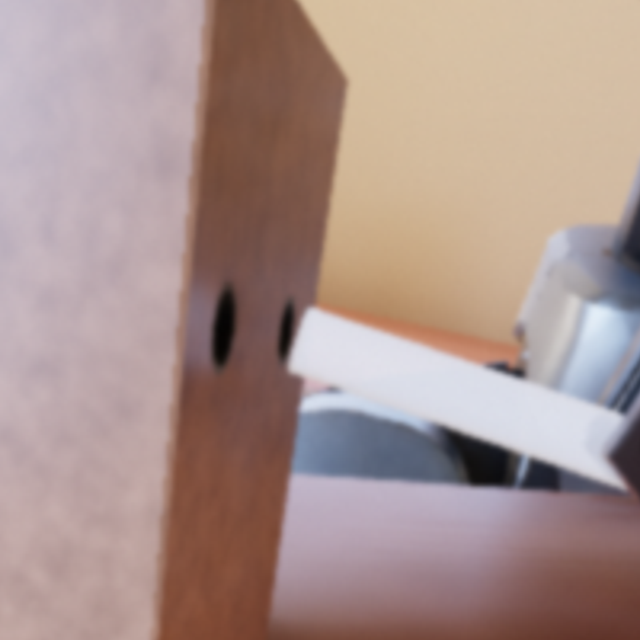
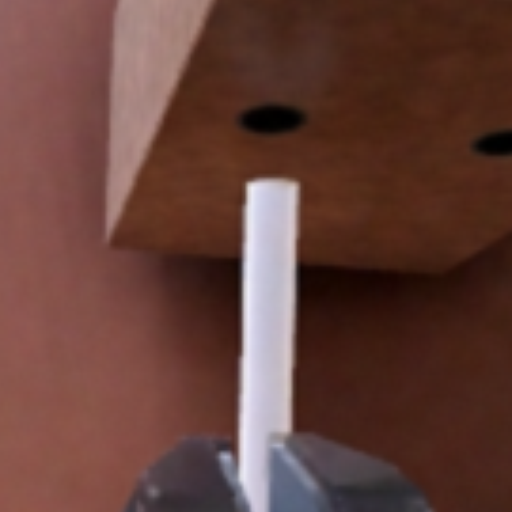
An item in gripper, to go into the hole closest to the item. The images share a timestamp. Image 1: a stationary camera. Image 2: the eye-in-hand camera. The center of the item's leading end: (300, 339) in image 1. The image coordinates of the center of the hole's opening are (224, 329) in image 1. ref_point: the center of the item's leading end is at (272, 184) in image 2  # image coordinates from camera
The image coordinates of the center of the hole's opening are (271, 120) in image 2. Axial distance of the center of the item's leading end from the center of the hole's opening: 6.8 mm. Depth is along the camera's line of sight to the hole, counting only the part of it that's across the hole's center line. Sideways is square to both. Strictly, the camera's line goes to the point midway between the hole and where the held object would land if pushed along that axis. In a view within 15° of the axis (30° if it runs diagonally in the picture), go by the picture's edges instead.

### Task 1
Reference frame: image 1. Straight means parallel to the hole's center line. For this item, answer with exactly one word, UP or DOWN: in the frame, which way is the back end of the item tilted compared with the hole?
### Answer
DOWN
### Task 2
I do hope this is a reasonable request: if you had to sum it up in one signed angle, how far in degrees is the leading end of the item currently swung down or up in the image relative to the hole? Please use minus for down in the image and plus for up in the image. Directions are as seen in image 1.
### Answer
+11°
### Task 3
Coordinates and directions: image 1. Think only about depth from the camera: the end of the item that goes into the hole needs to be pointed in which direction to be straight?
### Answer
Away from the camera
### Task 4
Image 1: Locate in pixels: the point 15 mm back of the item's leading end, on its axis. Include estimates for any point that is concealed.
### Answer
(466, 397)
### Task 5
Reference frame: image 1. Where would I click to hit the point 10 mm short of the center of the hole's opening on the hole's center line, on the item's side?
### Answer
(337, 341)
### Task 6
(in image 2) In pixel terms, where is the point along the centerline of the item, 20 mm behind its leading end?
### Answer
(267, 380)
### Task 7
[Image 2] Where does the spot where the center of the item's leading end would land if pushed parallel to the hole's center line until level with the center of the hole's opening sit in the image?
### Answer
(273, 121)
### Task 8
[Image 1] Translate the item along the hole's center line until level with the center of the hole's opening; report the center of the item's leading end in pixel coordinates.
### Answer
(224, 331)
